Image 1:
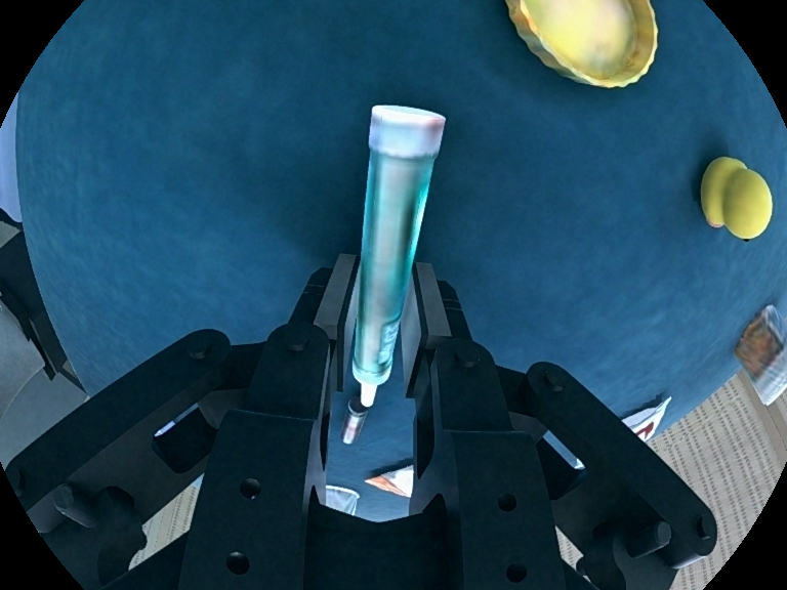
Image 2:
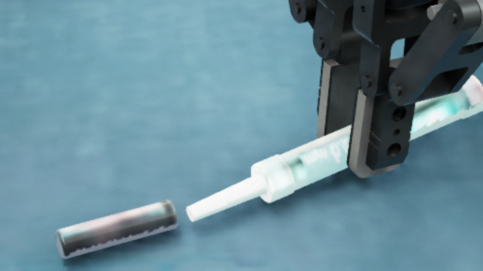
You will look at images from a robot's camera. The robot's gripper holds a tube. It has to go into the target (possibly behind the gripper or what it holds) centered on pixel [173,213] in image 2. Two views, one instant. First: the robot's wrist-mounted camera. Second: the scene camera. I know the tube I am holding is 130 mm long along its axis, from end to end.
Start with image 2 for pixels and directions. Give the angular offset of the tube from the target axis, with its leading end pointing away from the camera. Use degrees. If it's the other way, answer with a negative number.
-2
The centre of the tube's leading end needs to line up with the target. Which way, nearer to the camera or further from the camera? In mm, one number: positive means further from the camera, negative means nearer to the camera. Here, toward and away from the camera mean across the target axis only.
2.8
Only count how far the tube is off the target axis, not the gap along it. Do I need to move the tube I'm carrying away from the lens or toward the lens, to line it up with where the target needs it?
I need to move it away from the lens.
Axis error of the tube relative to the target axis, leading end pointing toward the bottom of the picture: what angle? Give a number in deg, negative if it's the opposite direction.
7
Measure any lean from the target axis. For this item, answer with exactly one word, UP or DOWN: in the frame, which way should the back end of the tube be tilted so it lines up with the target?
DOWN
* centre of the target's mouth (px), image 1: (359, 404)
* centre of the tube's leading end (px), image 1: (367, 401)
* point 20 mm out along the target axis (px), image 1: (365, 384)
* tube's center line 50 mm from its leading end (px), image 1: (374, 343)
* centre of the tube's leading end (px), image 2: (190, 214)
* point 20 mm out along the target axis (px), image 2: (222, 200)
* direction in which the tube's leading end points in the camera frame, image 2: [-0.86, 0.36, -0.36]
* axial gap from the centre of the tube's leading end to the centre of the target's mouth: 5.5 mm
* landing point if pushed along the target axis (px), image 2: (176, 218)
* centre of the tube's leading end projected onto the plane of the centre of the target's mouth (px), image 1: (365, 406)
